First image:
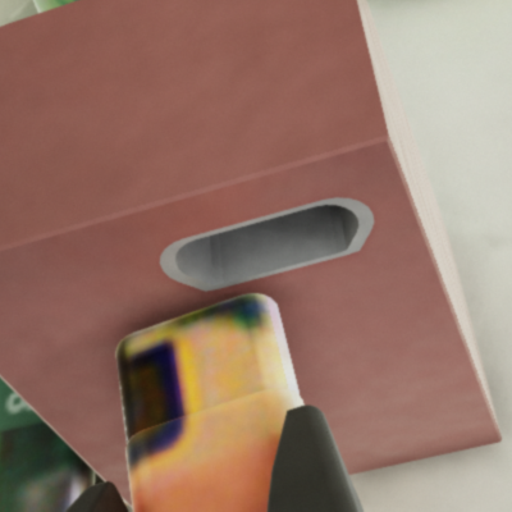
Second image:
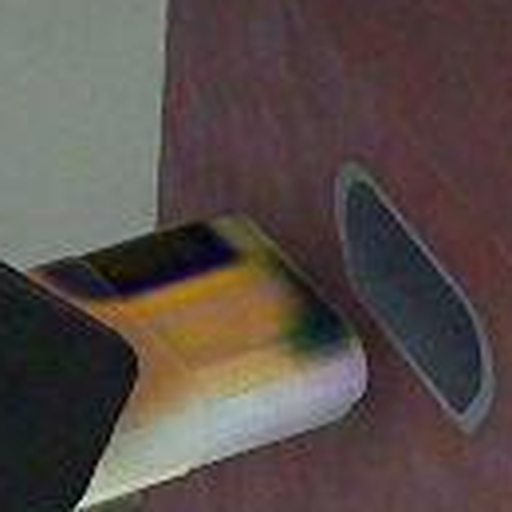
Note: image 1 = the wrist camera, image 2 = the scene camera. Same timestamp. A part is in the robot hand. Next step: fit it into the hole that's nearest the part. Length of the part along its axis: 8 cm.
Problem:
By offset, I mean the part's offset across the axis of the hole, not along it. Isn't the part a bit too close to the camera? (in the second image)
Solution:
No
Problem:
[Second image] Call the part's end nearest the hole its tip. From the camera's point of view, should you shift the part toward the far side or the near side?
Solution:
The near side
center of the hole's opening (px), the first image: x=267, y=246
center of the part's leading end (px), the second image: x=296, y=310
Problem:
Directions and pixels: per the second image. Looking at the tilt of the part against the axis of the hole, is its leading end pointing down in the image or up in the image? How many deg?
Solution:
up, 4°
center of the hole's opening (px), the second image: x=412, y=298
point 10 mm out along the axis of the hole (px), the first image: x=276, y=314
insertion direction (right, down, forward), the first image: [-0.05, -0.74, 0.67]
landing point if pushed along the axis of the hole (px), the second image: x=331, y=302
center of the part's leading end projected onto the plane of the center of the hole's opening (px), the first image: x=195, y=310
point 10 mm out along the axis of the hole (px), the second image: x=293, y=327
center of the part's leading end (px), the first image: x=197, y=328
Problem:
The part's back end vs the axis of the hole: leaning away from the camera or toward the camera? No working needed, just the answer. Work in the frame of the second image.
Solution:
toward
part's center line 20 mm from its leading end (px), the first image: x=223, y=468
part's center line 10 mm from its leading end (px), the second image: x=184, y=347
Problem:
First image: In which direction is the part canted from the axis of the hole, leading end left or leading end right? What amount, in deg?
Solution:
left, 5°
